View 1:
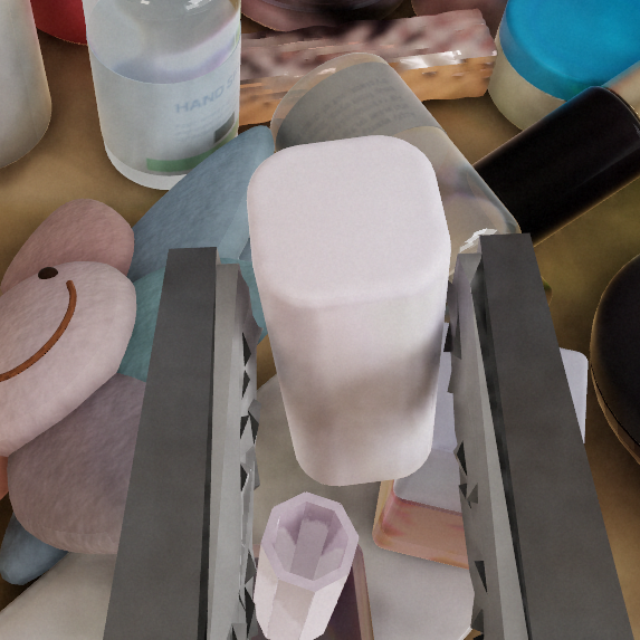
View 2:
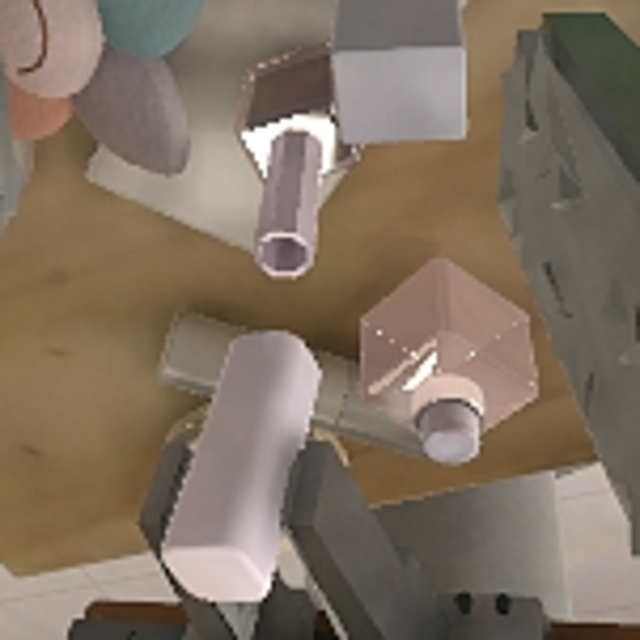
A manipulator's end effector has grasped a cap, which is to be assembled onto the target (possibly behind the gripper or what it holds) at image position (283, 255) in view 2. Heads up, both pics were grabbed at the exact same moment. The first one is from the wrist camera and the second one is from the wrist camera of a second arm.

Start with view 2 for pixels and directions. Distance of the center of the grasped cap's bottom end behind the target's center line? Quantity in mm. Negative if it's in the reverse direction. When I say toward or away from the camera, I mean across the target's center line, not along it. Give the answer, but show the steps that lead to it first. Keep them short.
View 2: leading end at (275, 359), target at (283, 255)
View 1: leading end at (359, 417), target at (310, 540)
Let g be the gap along the axis, d the offset away from view 2's camera, and s the offset to the right in view 2
s ≈ 1.1 mm
In view 2 it looks 20.1 mm out along the axis: 0.68 g + 0.73 d = 20.1
In view 1 it looks 14.9 mm out along the axis: 0.29 g - 0.95 d - 0.14 s = 14.9
Solving: g = 35.1 mm, d = -5.1 mm
=> -5.1

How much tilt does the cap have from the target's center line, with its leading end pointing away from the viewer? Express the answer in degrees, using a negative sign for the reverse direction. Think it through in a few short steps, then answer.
Leading end at (275, 359)
30 mm back along its center line: (235, 499)
If it were straight, that would be at (258, 497)
The difference has a component of 7.2 px away from the viewer
At about 3.6 px/mm, that's 7.2 / 3.6 = 2.0 mm
Its back end leans asin(2.0 / 30) = 4° that way, so its leading end points toward the viewer
=> -4

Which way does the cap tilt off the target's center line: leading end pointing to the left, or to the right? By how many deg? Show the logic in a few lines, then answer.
Leading end at (275, 359)
30 mm back along its center line: (235, 499)
If it were straight, that would be at (258, 497)
The difference has a component of 22.6 px to the left
At about 5.88 px/mm, that's 22.6 / 5.88 = 3.8 mm
Its back end leans asin(3.8 / 30) = 7° that way, so its leading end points to the right
=> 7° right
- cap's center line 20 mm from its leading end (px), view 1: (354, 341)
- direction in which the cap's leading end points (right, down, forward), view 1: [0.09, 0.56, 0.82]
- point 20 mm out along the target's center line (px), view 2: (275, 320)
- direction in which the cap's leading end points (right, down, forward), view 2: [0.22, -0.56, 0.80]
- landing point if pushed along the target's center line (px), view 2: (290, 238)
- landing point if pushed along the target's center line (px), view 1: (331, 511)
